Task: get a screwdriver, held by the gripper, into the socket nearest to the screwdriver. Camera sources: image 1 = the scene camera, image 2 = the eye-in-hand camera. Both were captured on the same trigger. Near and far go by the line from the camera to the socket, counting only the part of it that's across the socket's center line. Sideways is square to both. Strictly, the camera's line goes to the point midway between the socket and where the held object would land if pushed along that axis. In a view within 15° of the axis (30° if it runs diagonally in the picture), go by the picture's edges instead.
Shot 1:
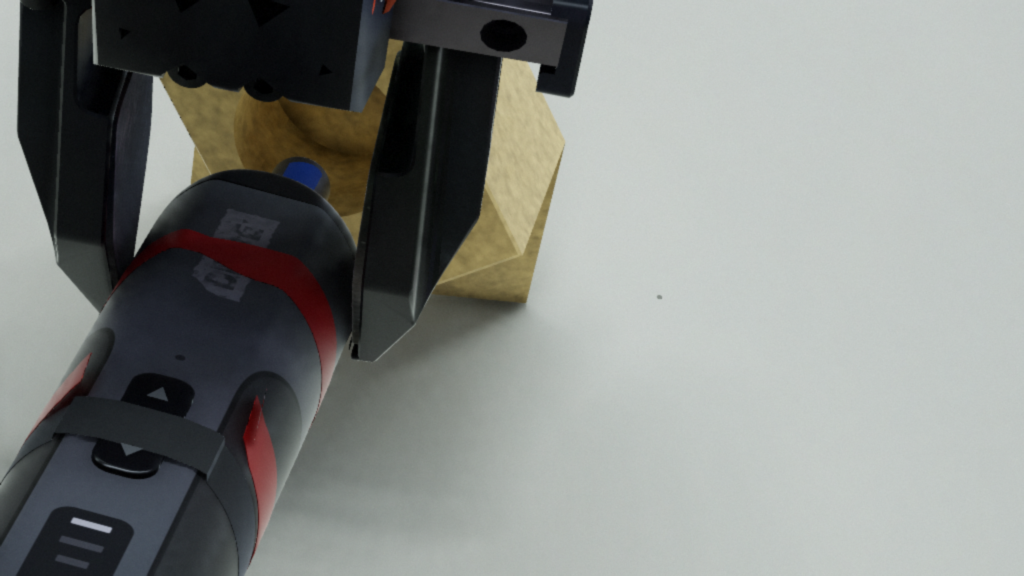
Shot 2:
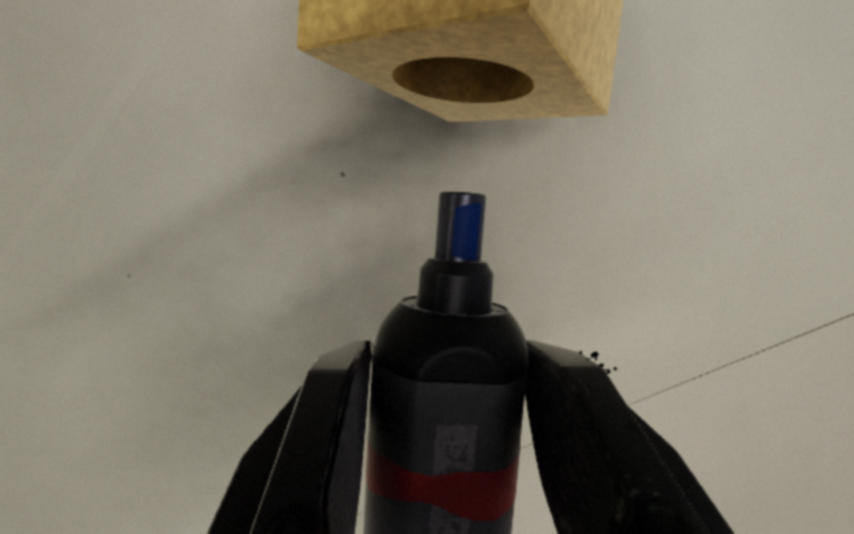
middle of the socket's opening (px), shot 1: (318, 138)
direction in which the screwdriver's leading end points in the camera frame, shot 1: [0.15, -0.45, 0.88]
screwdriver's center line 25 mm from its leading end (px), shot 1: (266, 250)
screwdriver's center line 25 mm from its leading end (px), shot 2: (453, 306)

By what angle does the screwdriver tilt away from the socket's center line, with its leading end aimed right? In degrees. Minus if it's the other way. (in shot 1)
-1
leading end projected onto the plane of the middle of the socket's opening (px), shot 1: (332, 127)
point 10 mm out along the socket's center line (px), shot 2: (457, 131)
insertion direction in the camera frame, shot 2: [0.09, -0.99, -0.12]
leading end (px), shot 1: (300, 184)

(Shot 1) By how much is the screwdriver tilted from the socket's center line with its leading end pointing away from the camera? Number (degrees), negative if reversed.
0
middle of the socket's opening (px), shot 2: (462, 83)

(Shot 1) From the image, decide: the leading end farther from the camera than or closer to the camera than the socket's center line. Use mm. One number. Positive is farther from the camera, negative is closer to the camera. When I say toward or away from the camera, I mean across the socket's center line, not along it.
-3
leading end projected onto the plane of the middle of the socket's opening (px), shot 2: (473, 80)

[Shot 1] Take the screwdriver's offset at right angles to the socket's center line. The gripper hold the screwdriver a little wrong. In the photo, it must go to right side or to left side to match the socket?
Left side

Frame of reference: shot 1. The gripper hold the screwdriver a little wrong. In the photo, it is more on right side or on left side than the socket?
Right side
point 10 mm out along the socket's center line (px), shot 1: (305, 162)
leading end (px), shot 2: (462, 193)
